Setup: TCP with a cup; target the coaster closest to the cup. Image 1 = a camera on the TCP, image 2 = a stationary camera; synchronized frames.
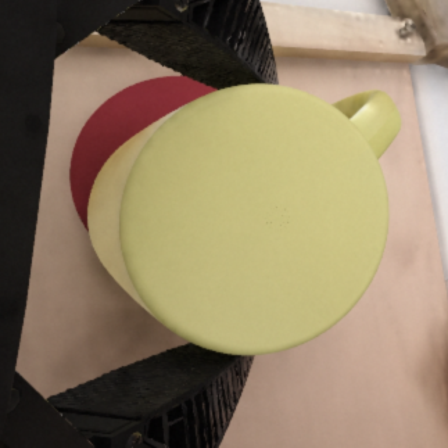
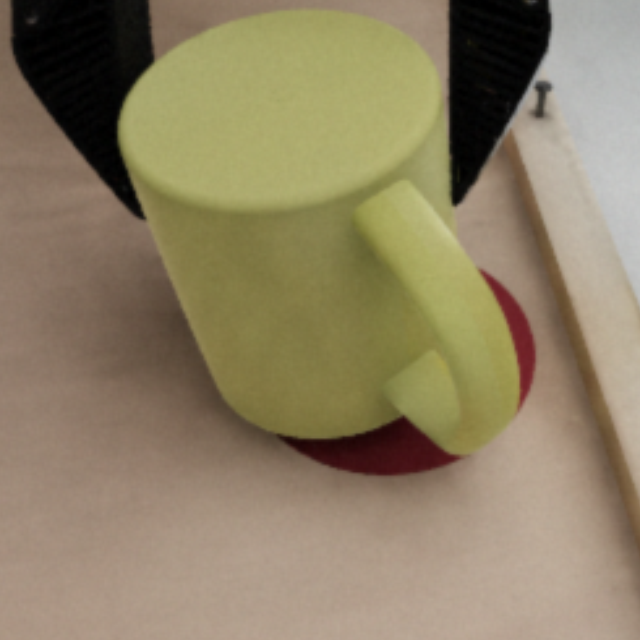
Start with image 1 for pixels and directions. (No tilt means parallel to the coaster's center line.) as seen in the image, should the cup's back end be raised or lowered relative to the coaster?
it should be raised.
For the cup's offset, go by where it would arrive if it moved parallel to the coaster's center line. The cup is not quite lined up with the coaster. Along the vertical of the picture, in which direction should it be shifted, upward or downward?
Upward
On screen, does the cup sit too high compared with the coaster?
No
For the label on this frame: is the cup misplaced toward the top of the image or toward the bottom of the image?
Bottom
